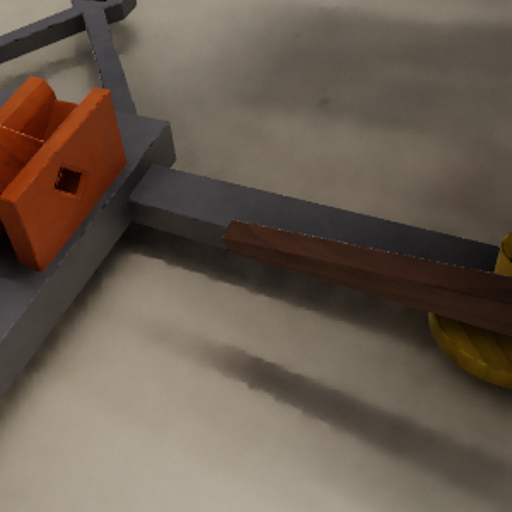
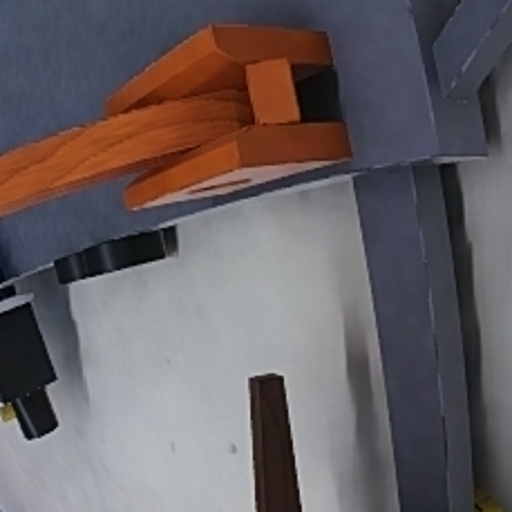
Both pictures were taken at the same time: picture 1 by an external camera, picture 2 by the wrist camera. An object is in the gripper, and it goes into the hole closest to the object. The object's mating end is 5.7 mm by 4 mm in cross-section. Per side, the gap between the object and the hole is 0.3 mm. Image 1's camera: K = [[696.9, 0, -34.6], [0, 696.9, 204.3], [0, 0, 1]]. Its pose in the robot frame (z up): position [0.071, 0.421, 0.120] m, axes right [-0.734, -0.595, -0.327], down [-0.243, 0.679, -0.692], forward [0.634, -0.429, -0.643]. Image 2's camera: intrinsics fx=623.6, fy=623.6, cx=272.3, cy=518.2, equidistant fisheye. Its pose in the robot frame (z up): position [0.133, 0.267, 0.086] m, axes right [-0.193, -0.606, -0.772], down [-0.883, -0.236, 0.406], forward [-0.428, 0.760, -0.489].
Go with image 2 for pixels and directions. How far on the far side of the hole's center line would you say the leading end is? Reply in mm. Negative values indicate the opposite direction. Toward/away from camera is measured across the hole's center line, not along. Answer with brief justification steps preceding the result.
Image 2: leading end at (265, 376), hole at (218, 185)
Image 1: leading end at (229, 236), hole at (70, 181)
Let g be the gap along the axis, d the offset away from image 2's camera, and s the offset to the right in image 2
s ≈ 0.7 mm
In image 2 it looks 32.0 mm out along the axis: 1.0 g + 0.09 d = 32.0
In image 1 it looks 1.6 mm across the axis (down is positive): 1.0 d + 0.07 s = 1.6
Solving: g = 31.9 mm, d = 1.6 mm
=> 1.6

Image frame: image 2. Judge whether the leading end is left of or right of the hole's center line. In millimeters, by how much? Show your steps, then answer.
Leading end at (265, 376), hole at (218, 185)
Gap along the axis ≈ 32.0 mm
Pushed straight in, it lands at (222, 185)
Its miss has a component of 4.2 px right
Scale that way ≈ 6.52 px/mm
Offset = 4.2 / 6.52 = 0.6 mm
=> right, 0.6 mm

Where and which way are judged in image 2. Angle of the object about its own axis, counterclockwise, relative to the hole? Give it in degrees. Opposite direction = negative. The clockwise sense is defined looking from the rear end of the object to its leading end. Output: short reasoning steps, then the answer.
Across its leading end, its midline runs from (252, 378) to (279, 373)
Matched to the hole, that would run from (250, 377) to (280, 374)
So it's rolled about 26° clockwise
=> -26

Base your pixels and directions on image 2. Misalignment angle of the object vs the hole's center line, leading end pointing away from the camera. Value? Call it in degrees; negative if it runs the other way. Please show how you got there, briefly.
Leading end at (265, 376)
20 mm back along its center line: (276, 488)
If it were straight, that would be at (289, 485)
The difference has a component of 1.2 px toward the camera
At about 2.25 px/mm, that's 1.2 / 2.25 = 0.5 mm
Its rear end leans asin(0.5 / 20) = 1° that way, so its leading end points away from the camera
=> 1

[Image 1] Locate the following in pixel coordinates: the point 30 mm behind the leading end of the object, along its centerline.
(438, 288)

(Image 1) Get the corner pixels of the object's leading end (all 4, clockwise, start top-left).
(230, 218), (238, 234), (228, 253), (220, 238)

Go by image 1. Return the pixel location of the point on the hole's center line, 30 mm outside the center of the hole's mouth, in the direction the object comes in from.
(220, 223)

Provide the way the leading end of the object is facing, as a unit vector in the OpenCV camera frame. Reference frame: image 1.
[-0.67, -0.20, 0.71]

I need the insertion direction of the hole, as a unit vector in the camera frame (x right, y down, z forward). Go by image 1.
[-0.74, -0.25, 0.62]

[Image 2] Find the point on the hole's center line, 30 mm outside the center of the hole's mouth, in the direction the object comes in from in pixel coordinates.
(259, 367)

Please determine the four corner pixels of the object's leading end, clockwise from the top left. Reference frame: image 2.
(247, 377), (273, 372), (284, 375), (257, 380)

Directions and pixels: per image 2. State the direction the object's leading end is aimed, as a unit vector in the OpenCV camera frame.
[-0.09, -0.91, -0.41]

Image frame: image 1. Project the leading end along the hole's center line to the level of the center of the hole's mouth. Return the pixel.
(69, 189)
